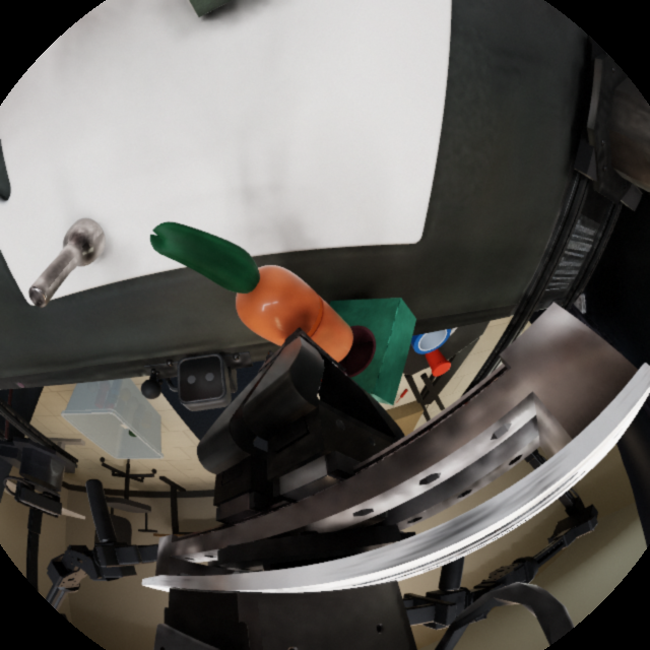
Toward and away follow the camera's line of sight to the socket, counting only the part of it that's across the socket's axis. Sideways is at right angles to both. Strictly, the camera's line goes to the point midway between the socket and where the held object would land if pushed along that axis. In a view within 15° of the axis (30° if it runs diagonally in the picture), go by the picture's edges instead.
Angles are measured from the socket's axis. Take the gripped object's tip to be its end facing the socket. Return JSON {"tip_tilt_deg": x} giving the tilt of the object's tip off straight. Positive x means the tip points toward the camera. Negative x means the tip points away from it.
{"tip_tilt_deg": -5}

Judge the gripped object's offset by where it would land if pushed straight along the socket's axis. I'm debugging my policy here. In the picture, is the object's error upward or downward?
Downward

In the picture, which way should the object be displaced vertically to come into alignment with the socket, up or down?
Up

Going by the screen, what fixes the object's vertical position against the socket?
Bring it higher

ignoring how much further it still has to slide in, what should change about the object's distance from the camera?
make it closer

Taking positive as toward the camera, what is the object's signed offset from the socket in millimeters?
-2.3 mm
